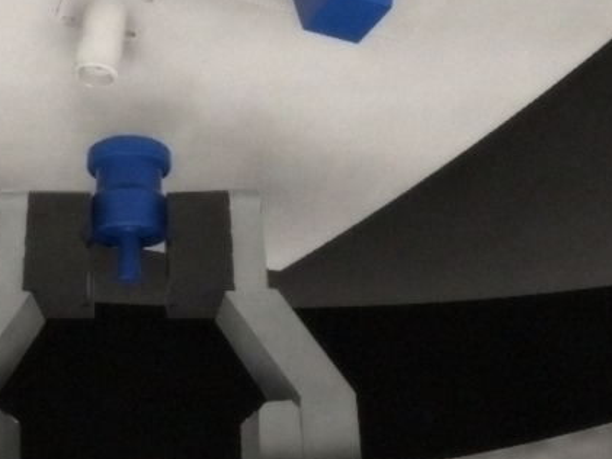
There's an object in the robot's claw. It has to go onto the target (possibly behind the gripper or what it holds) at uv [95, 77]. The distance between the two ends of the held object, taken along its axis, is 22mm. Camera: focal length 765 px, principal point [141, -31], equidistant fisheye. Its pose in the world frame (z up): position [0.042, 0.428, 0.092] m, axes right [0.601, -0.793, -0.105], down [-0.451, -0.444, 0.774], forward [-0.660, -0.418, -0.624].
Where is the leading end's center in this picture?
[129, 152]
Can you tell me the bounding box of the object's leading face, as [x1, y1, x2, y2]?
[87, 134, 170, 169]
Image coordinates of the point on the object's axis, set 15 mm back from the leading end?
[128, 236]
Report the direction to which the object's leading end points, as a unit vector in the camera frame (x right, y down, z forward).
[0.00, -0.78, 0.62]
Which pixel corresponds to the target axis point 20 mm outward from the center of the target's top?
[79, 179]
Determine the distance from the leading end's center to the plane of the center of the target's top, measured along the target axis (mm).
14
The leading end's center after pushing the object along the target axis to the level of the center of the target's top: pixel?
[138, 81]
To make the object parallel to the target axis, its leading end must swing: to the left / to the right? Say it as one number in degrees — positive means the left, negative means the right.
-6
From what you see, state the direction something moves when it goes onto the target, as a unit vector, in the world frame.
[0.00, 0.00, -1.00]
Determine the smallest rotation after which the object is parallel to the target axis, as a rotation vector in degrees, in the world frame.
[-5, -4, 0]
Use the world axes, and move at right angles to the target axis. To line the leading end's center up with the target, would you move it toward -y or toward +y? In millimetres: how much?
6 mm +y
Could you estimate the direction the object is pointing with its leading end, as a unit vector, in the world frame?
[-0.06, 0.09, -0.99]
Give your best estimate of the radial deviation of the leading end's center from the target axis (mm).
8
